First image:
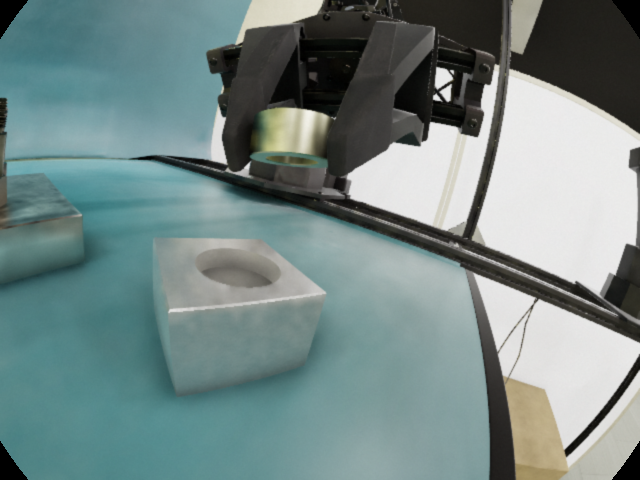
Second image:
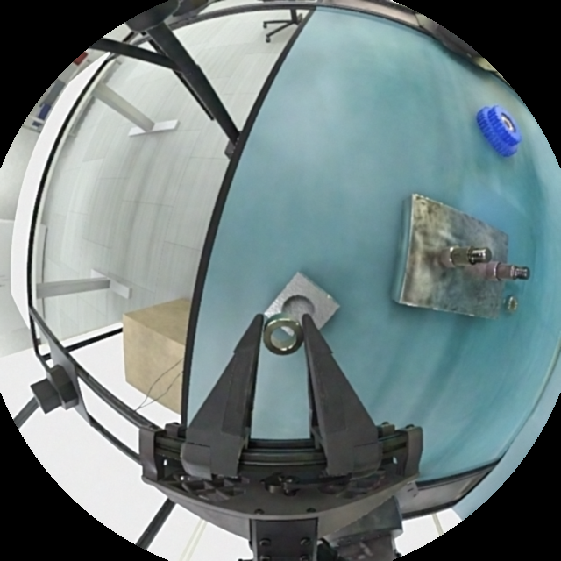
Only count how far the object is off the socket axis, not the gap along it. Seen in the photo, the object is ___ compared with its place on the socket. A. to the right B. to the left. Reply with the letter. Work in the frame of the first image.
A
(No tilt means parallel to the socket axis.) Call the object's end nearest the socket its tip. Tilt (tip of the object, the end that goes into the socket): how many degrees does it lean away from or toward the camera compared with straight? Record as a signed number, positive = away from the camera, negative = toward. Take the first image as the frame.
-9.1°
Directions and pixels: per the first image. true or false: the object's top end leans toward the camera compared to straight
false
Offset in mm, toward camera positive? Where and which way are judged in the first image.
-1.7 mm
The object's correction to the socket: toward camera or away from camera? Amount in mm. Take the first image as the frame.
Toward camera, 1.7 mm.
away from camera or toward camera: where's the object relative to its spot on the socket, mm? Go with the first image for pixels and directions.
away from camera, 1.7 mm
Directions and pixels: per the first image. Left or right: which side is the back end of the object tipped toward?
Left
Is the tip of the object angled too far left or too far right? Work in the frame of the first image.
Too far right
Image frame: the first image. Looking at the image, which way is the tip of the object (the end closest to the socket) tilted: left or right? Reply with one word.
right
